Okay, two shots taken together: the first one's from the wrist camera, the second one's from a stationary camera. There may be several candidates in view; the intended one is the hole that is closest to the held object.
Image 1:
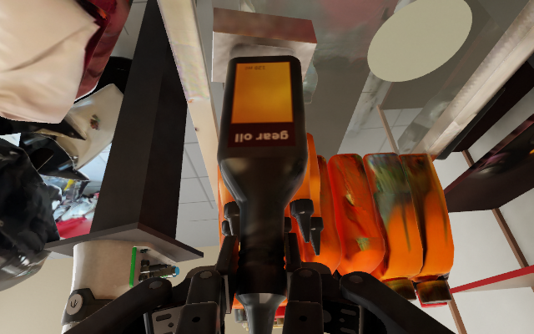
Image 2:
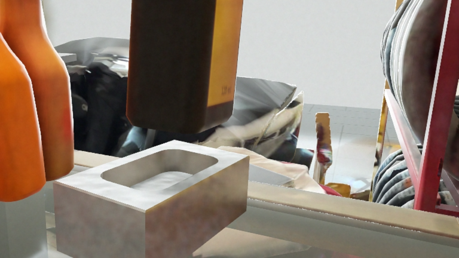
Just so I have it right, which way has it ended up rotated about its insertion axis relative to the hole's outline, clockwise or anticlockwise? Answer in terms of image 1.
Anticlockwise
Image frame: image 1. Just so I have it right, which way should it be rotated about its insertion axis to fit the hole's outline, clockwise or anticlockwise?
Clockwise
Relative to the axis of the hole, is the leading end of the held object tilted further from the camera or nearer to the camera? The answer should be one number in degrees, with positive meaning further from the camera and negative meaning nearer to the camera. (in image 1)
1
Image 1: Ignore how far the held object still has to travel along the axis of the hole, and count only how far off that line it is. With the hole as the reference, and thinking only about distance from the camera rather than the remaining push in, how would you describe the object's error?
Closer to the camera than the target
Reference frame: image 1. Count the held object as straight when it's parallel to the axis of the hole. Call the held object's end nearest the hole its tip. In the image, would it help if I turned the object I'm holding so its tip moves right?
No
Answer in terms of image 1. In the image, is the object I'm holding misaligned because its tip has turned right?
Yes
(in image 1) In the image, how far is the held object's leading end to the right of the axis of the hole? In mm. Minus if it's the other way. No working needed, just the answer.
1.1
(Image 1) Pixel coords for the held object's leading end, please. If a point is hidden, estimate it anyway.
(264,72)
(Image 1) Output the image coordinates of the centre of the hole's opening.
(262,63)
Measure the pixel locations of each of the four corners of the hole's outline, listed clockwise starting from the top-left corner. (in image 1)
(230,41), (299,49), (289,81), (227,76)
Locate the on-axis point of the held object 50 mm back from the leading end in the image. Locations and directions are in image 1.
(263,118)
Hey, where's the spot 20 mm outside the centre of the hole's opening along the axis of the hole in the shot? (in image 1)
(263,78)
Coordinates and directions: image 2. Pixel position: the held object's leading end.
(183,122)
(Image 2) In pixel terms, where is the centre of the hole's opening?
(163,166)
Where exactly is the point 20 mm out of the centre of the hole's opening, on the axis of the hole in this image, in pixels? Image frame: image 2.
(164,127)
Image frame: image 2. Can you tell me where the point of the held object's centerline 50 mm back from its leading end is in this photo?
(191,13)
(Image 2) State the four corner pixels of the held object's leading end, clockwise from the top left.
(121,125), (175,112), (233,119), (194,136)
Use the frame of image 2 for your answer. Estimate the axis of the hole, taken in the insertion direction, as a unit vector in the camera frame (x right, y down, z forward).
[-0.05, 0.97, 0.24]
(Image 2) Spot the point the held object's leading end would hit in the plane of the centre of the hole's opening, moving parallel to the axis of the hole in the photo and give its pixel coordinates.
(182,170)
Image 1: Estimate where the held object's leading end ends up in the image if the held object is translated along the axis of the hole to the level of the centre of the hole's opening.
(262,53)
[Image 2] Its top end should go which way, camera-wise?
Toward the camera.
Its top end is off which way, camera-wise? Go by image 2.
Away from the camera.
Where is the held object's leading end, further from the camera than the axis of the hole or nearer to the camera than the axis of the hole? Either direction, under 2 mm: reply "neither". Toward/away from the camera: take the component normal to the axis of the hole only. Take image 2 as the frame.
nearer
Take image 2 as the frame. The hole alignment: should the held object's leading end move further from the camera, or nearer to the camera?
further
